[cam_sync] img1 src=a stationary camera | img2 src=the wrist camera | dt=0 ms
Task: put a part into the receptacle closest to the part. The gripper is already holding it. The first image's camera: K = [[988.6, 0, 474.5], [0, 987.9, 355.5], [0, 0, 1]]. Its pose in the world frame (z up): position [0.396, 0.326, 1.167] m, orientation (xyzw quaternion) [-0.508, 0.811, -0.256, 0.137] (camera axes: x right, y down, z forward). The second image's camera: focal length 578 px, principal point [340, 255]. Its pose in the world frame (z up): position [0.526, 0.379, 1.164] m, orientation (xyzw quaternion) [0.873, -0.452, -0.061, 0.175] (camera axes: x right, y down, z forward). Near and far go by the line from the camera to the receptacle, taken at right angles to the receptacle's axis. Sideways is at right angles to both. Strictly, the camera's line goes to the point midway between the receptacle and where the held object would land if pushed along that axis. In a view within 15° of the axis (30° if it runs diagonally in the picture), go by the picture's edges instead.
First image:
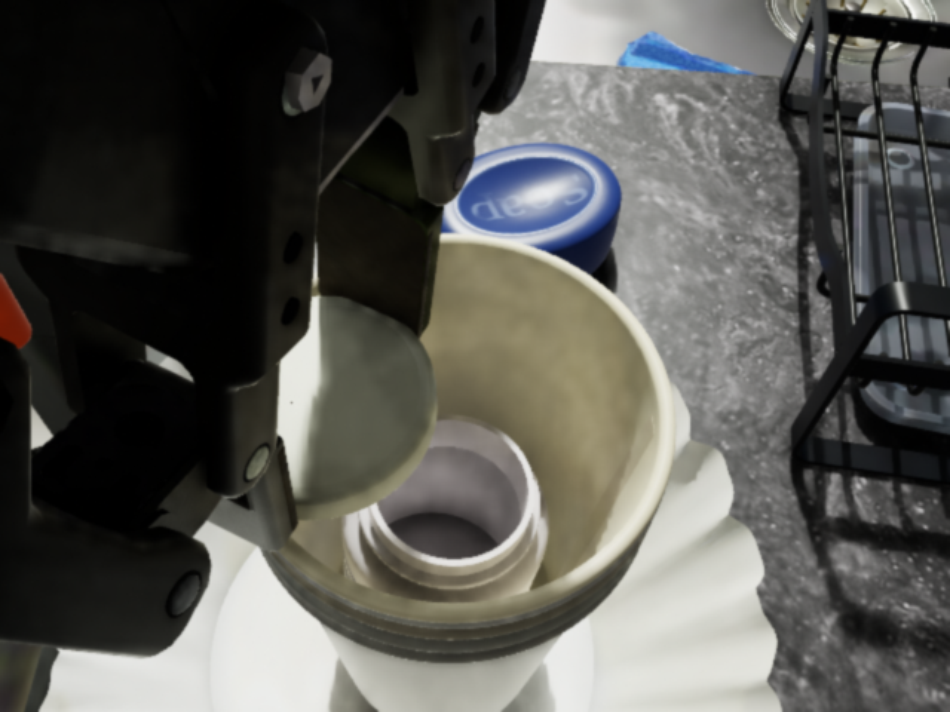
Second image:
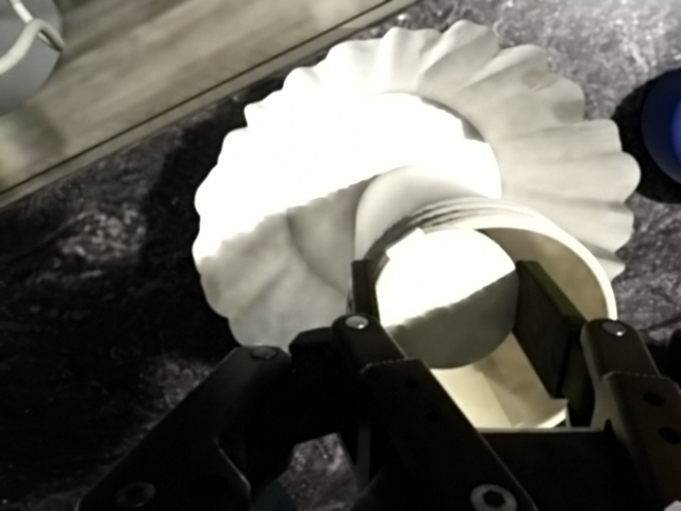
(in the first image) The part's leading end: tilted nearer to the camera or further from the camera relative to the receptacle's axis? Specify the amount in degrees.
0°
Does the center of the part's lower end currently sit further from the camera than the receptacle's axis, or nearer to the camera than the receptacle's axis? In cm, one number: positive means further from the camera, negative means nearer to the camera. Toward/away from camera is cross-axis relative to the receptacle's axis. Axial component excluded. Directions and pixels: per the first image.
-0.24
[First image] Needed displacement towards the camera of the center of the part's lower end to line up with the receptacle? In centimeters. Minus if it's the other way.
-0.24
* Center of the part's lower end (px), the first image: [320, 412]
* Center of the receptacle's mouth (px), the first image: [454, 401]
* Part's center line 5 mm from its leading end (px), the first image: [316, 398]
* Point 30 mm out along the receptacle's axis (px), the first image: [458, 307]
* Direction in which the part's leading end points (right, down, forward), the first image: [0.02, 0.55, 0.83]
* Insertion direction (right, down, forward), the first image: [-0.04, 0.56, 0.83]
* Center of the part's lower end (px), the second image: [441, 294]
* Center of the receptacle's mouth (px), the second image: [485, 344]
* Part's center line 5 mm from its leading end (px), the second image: [445, 300]
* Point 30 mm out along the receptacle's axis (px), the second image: [517, 400]
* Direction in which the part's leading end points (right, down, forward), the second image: [-0.02, -0.32, 0.95]
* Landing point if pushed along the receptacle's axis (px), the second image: [439, 289]
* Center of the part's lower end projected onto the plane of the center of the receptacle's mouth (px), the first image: [321, 421]
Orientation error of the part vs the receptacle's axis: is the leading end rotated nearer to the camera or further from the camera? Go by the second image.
Further
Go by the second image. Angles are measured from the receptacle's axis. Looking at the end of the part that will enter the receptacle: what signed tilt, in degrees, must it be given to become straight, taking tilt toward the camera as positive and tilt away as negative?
3°
